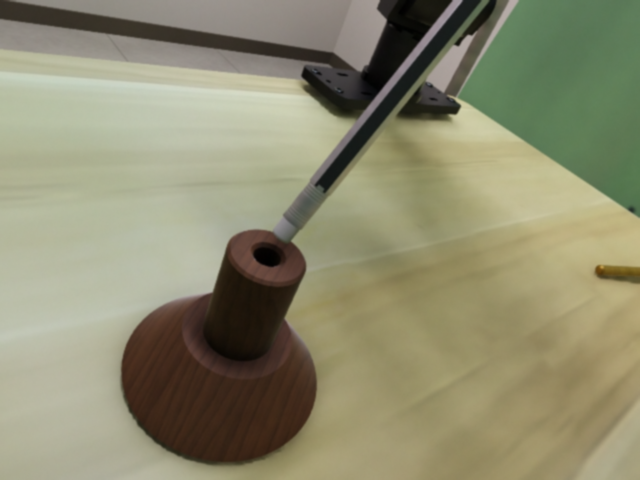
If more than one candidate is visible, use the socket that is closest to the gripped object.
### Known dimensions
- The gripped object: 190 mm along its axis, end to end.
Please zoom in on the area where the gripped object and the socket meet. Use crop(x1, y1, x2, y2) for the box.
crop(200, 140, 350, 290)
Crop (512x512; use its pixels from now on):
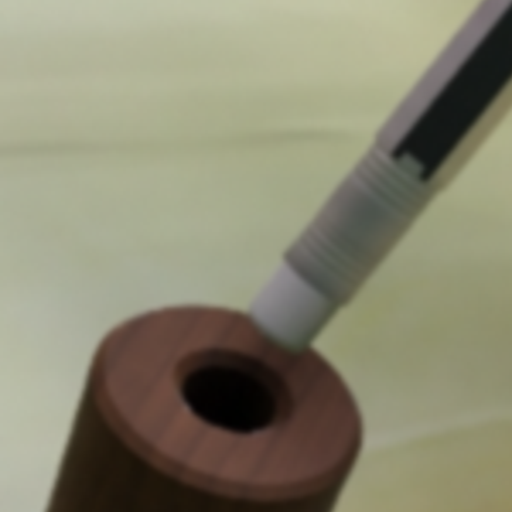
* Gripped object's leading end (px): [271, 334]
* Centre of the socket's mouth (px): [233, 389]
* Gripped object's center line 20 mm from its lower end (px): [408, 164]
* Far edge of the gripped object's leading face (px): [270, 323]
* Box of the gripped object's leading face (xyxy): [242, 310, 300, 358]
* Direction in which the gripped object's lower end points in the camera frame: [-0.63, 0.76, 0.18]
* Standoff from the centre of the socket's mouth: 5.6 mm
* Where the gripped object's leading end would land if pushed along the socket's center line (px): [253, 379]
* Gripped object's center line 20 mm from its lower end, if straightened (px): [341, 156]
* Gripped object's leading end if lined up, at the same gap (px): [250, 344]

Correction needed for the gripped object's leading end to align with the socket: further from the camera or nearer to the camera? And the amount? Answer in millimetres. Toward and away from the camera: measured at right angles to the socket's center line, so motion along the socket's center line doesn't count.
2.5 mm nearer

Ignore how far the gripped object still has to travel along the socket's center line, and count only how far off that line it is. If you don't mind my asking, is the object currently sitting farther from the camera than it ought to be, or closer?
farther

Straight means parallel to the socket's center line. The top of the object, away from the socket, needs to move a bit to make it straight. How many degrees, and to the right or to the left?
17° to the left

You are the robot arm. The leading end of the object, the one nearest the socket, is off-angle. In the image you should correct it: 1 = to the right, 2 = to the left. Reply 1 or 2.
1

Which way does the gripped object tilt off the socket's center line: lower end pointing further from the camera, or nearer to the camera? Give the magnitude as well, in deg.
22° nearer

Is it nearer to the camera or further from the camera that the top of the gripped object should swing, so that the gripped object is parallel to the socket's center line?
Nearer
